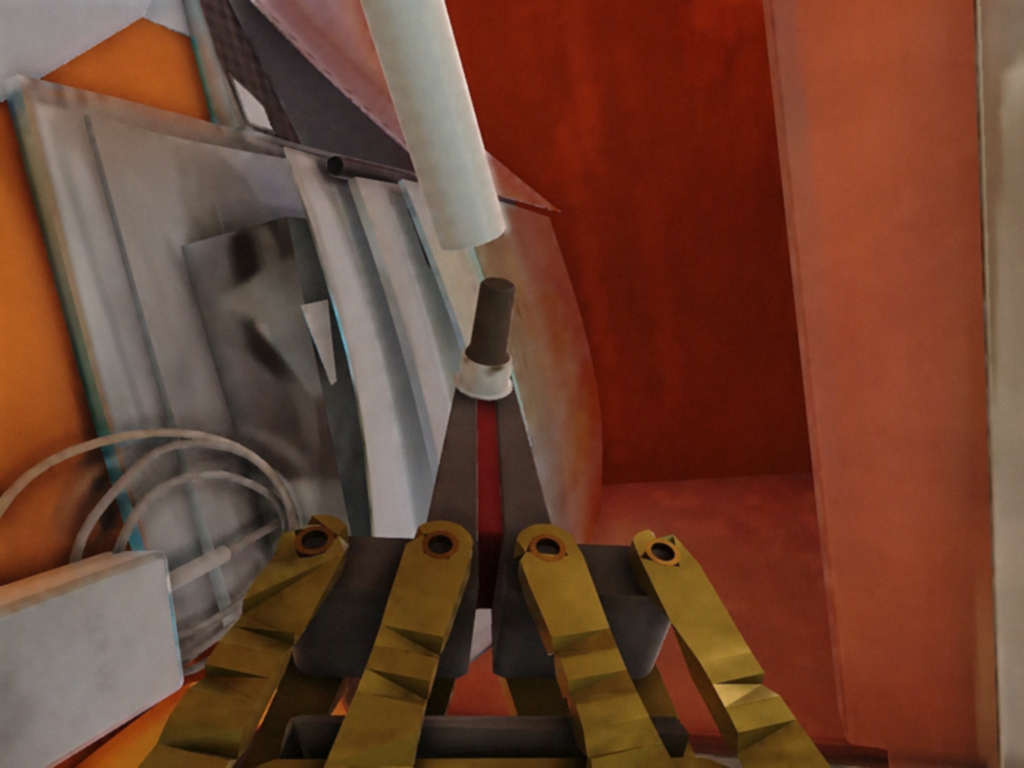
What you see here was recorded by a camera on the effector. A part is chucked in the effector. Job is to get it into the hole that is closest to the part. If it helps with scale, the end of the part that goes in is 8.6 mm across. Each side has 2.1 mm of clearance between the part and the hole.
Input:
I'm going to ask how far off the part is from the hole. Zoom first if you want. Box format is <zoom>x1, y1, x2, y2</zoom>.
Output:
<zoom>360, 170, 580, 390</zoom>
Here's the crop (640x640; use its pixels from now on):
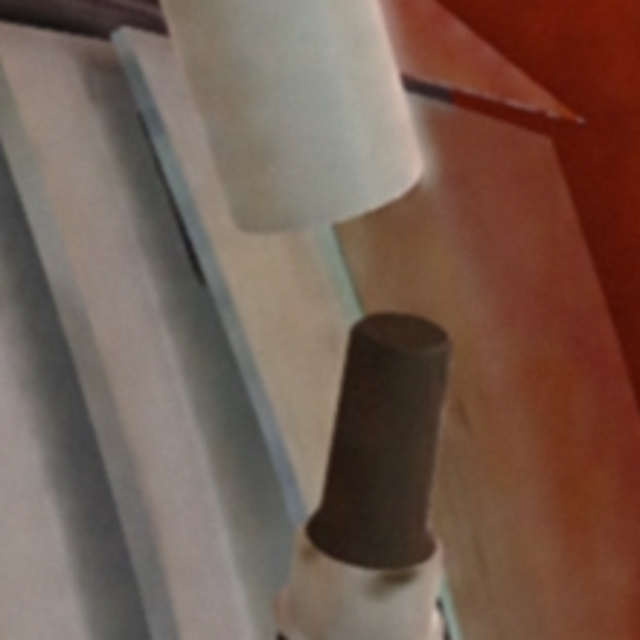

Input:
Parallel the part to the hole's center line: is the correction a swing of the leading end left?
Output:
yes

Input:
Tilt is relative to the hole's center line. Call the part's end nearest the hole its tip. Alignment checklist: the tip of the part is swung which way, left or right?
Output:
right

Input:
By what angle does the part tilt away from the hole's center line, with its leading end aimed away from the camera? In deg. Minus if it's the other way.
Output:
-5.2

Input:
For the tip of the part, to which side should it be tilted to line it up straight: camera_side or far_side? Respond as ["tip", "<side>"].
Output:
["tip", "far_side"]

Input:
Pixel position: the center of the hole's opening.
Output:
(328, 196)

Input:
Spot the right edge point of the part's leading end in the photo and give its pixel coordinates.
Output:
(454, 334)

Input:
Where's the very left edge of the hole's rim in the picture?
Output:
(244, 222)

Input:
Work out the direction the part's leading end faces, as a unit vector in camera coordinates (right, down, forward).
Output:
[0.15, -0.84, -0.53]

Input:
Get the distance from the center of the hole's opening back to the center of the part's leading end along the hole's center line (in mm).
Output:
12 mm

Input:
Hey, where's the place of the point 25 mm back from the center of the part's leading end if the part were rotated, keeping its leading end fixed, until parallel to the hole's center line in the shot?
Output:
(482, 598)

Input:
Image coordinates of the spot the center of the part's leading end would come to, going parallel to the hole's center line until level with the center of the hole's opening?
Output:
(360, 186)

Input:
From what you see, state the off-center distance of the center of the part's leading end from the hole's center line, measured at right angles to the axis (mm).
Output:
3 mm
